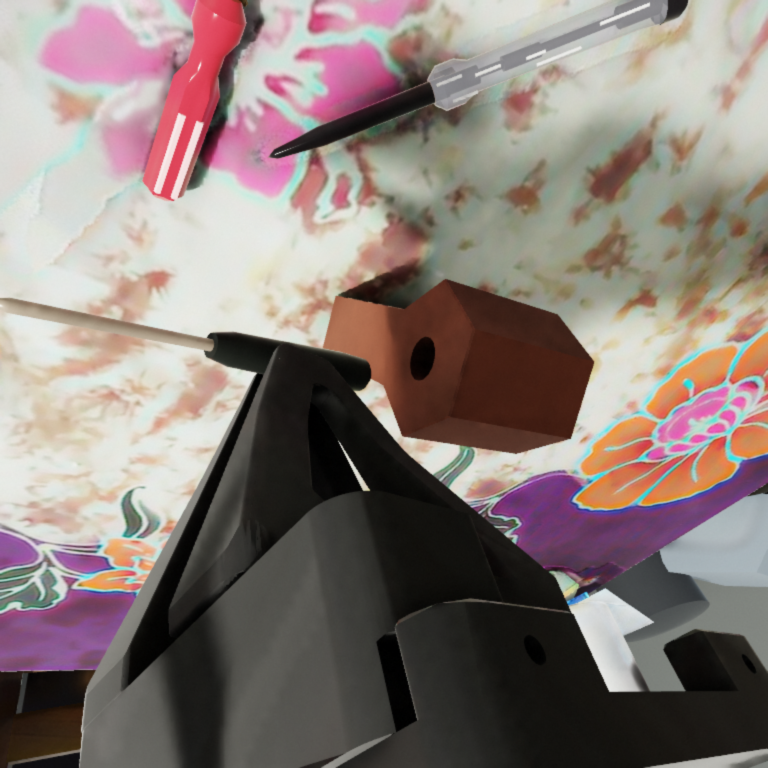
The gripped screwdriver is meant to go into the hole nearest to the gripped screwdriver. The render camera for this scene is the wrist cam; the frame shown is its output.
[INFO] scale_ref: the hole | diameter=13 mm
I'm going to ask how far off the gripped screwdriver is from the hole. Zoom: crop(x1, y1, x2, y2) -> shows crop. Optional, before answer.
crop(310, 300, 470, 460)
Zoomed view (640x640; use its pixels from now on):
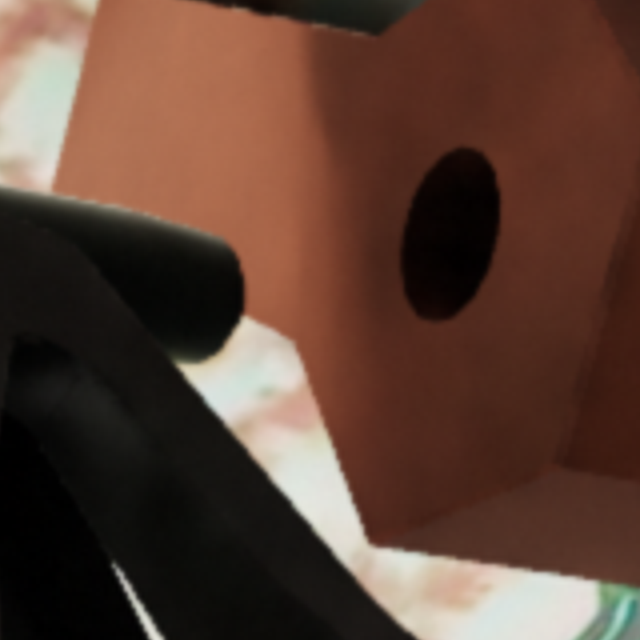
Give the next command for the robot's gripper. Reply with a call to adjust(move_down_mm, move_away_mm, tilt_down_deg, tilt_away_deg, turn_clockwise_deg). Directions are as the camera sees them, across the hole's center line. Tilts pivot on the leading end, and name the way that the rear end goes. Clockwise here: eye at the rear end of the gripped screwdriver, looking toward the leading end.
adjust(-8.4, -4.1, 0, 18, 0)
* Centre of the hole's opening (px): [449, 234]
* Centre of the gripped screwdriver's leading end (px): [216, 302]
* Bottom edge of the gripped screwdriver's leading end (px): [203, 361]
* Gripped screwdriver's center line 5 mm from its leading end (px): [165, 292]
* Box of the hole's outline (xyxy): [401, 145, 500, 323]
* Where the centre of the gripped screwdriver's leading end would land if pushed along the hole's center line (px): [397, 339]
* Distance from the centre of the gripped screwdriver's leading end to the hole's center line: 9 mm
